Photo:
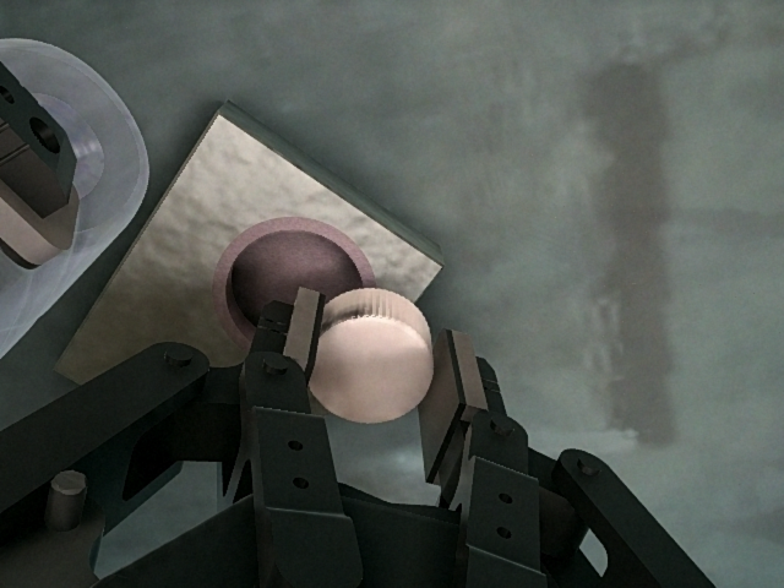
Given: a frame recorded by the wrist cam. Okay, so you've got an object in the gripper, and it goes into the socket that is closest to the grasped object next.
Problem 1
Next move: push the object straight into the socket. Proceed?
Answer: Not yet. Swing the object's tail end 5° closer to the camera, pivoting on its leading end. Shift the object 20.9 mm left and 8.1 mm closer to the camera. Then push it straight in.
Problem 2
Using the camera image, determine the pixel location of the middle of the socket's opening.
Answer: (295, 295)
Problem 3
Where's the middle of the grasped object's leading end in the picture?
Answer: (370, 339)
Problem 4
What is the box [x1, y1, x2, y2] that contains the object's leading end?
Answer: [309, 285, 430, 390]
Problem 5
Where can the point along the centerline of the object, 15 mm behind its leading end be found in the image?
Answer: (369, 370)
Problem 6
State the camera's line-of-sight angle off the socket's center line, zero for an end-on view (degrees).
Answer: 23°
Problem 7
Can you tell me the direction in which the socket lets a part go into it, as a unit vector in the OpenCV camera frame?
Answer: [-0.03, -0.37, 0.93]
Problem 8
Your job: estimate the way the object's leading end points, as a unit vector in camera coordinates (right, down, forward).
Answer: [-0.01, -0.46, 0.89]
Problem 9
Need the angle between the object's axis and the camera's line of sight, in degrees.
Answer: 30°
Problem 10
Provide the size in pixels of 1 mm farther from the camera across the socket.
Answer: 3.5
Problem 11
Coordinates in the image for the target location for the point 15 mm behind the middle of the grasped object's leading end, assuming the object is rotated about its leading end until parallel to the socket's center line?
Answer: (370, 365)
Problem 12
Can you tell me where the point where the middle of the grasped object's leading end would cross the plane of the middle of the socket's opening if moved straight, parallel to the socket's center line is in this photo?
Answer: (370, 331)
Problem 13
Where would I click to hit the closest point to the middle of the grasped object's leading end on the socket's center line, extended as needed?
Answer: (293, 303)
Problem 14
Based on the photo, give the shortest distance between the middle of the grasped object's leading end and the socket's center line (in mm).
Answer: 22.4 mm
